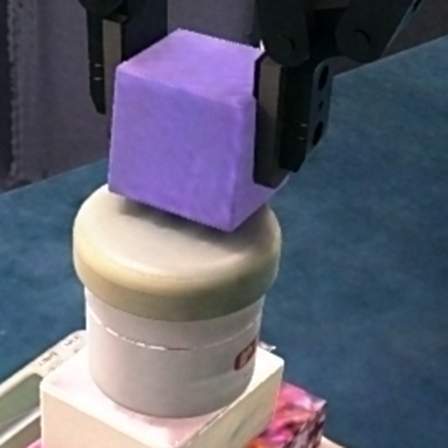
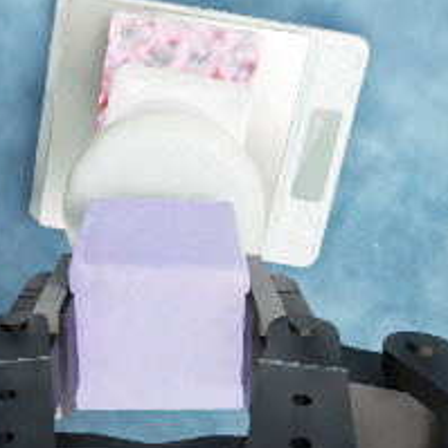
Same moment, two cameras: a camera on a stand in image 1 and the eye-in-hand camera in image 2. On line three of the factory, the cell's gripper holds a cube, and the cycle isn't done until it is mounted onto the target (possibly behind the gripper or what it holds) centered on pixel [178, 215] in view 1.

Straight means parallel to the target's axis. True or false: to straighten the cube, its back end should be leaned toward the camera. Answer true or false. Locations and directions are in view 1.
true
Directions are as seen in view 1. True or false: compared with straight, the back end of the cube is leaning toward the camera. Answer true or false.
false
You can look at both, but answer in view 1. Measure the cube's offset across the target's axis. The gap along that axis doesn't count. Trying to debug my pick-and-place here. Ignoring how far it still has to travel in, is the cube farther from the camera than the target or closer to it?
Farther
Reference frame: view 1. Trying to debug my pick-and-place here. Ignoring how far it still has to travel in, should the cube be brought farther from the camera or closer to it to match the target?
Closer
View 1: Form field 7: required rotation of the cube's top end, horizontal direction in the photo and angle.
Left, 3°
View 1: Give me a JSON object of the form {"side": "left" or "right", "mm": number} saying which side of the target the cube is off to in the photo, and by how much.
{"side": "right", "mm": 4.6}
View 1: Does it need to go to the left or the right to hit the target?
left
